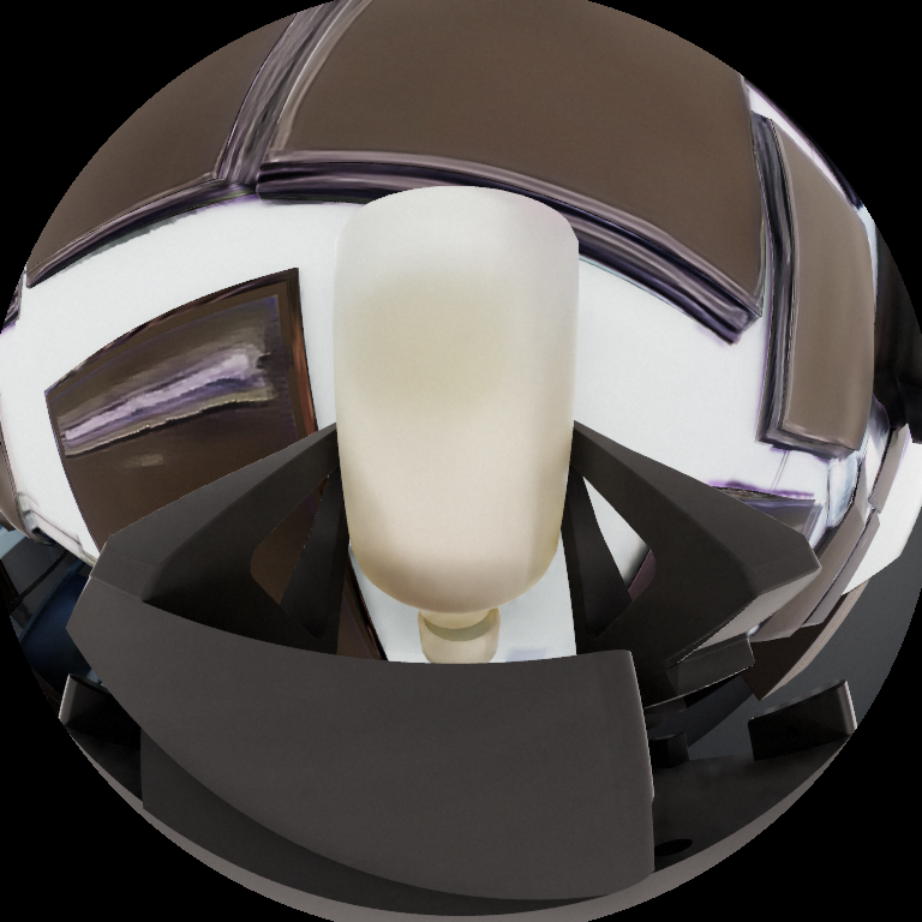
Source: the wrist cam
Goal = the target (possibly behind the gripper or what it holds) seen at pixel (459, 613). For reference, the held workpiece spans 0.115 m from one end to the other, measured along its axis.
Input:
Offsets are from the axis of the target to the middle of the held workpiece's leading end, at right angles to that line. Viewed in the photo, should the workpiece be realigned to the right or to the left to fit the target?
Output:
Right
